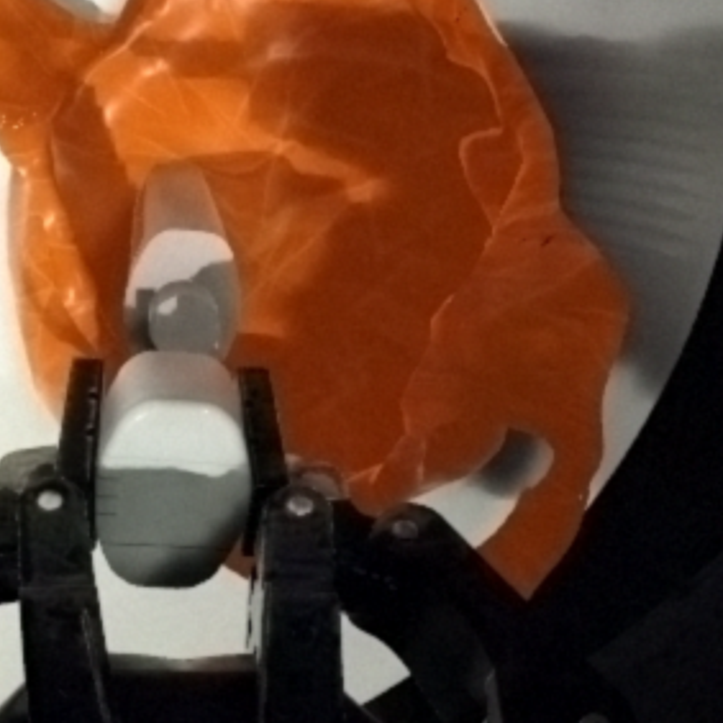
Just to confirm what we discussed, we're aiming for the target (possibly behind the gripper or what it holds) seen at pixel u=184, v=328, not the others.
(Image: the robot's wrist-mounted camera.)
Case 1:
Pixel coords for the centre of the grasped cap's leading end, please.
(167, 445)

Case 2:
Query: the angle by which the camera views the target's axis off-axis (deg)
23.0°

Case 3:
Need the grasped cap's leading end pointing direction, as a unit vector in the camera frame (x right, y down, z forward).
[-0.12, -0.26, 0.96]

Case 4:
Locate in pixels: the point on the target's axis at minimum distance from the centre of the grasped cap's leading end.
(193, 402)

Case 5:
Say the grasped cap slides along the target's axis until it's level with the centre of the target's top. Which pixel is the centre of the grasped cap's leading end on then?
(163, 365)

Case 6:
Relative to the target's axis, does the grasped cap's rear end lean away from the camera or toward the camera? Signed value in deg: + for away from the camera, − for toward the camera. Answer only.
+2.0

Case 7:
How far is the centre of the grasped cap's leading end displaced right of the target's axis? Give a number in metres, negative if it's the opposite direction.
-0.006

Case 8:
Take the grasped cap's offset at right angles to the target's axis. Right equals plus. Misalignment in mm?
-6 mm

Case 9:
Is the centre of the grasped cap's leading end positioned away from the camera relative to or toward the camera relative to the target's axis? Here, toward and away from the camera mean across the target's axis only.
away

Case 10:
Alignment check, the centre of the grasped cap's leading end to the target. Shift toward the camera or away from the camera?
toward
